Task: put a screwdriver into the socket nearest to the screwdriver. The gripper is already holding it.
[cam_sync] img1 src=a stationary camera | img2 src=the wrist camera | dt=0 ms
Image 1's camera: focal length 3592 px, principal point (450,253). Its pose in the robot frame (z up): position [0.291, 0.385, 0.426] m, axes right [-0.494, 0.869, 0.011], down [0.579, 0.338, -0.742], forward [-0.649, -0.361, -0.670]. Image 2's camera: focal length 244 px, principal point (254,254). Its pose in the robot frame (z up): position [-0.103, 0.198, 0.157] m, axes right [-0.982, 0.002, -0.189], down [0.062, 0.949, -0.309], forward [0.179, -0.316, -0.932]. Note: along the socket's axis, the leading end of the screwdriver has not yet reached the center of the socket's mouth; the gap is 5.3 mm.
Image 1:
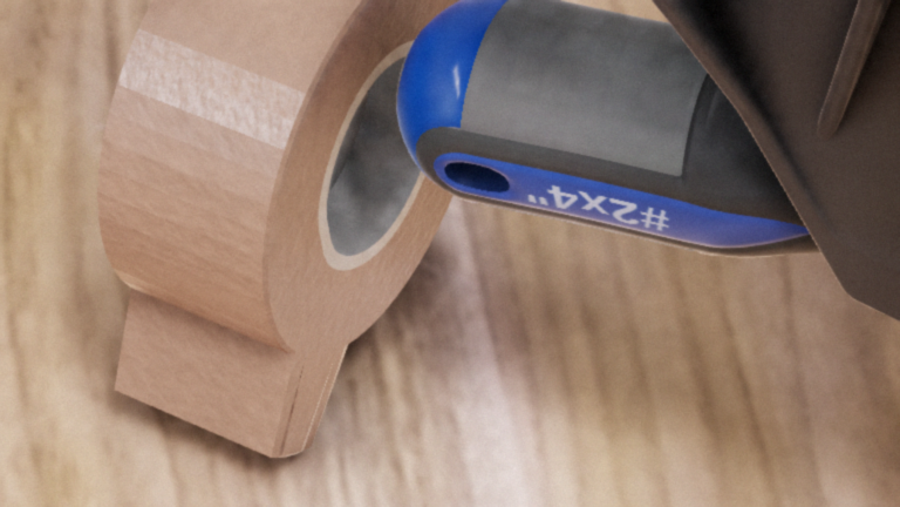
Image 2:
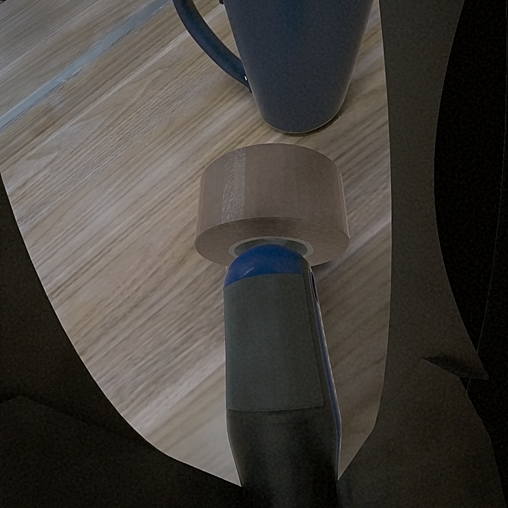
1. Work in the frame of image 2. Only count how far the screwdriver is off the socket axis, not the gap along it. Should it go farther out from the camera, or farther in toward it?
Farther out from the camera, 17.9 mm.
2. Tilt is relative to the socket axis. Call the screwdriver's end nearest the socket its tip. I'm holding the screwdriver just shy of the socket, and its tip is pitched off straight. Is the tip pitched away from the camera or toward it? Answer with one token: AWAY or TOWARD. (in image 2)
AWAY
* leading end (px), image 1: (411,79)
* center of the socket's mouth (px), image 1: (383,155)
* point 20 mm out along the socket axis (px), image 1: (490,197)
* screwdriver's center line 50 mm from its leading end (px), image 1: (706,141)
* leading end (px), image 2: (265,250)
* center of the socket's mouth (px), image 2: (270,252)
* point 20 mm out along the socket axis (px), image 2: (271,294)
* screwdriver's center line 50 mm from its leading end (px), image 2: (280,393)
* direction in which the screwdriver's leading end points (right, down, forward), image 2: [-0.07, -0.90, 0.42]
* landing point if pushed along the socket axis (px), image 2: (265,238)
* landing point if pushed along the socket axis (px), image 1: (383,68)
